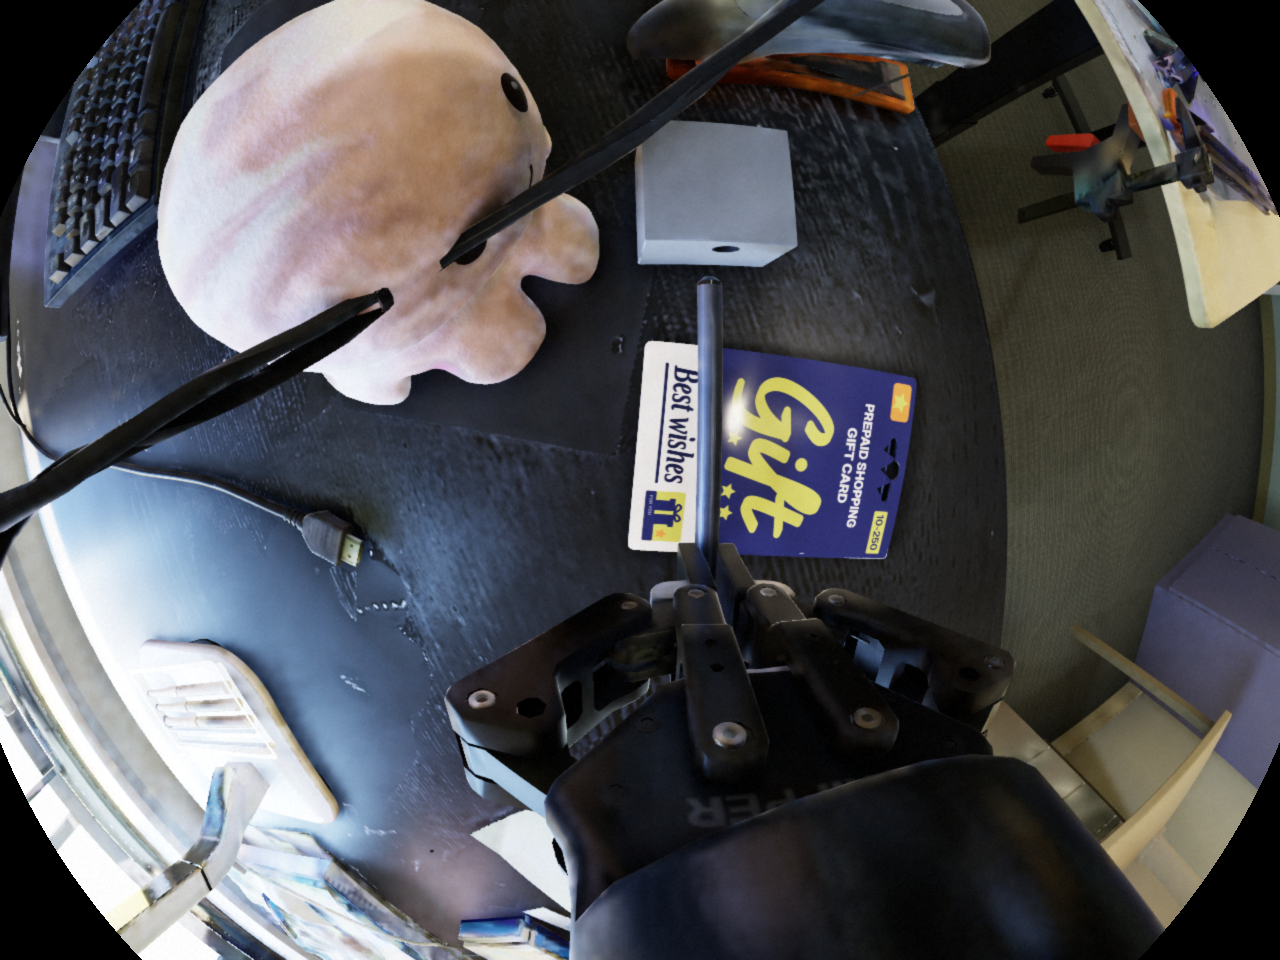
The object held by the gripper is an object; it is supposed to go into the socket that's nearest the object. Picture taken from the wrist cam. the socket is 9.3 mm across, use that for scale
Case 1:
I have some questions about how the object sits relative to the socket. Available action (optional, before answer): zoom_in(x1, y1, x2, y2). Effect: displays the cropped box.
zoom_in(600, 170, 780, 350)
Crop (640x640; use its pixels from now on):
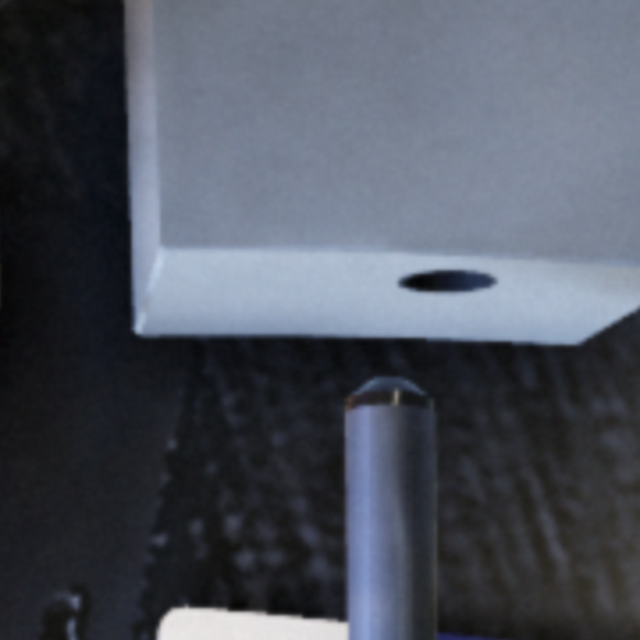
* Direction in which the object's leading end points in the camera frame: [0.00, -0.99, -0.16]
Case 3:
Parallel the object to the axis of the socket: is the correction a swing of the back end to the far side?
Yes
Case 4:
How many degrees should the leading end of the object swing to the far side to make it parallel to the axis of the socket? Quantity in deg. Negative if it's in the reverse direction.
-5
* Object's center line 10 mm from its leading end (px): [391, 478]
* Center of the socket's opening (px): [447, 281]
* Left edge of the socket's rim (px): [402, 282]
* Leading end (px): [389, 378]
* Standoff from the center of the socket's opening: 13.2 mm
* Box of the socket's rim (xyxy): [403, 271, 491, 291]
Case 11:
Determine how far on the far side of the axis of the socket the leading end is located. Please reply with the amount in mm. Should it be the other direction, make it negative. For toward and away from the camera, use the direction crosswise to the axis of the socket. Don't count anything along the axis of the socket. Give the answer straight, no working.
-15.2
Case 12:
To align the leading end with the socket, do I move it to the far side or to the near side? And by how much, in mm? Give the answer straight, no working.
15.2 mm to the far side
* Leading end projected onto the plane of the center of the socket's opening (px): [383, 246]
